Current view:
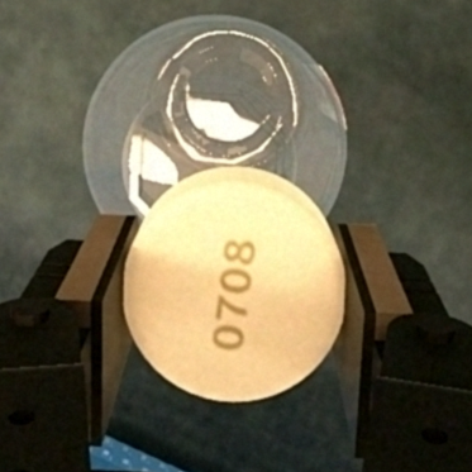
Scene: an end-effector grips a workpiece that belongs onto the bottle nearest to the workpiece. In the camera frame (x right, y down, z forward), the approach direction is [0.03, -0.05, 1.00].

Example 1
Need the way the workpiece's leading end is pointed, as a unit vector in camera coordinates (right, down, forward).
[0.03, -0.07, 1.00]
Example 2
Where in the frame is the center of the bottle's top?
(207, 171)
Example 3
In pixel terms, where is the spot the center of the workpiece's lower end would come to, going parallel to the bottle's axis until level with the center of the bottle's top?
(235, 254)
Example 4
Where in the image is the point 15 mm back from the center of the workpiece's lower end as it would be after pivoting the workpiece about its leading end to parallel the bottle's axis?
(233, 290)
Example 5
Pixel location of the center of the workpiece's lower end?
(234, 265)
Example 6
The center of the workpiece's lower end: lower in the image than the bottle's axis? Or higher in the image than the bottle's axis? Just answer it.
Lower
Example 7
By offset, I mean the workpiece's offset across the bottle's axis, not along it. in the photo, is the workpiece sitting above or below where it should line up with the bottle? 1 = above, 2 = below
2
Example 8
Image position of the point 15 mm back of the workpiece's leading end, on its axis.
(234, 292)
